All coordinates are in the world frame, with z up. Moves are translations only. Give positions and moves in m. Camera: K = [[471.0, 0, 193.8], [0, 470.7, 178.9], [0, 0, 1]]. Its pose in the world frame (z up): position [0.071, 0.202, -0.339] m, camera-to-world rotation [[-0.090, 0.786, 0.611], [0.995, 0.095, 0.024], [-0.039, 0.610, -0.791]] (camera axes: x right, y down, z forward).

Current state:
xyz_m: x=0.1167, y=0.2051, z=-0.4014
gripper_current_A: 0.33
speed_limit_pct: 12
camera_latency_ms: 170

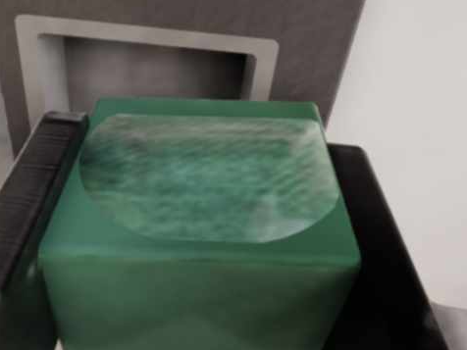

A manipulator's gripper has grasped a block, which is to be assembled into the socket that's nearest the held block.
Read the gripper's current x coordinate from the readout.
0.1167 m
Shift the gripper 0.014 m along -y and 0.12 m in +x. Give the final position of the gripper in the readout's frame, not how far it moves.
x=0.2367, y=0.1911, z=-0.4014
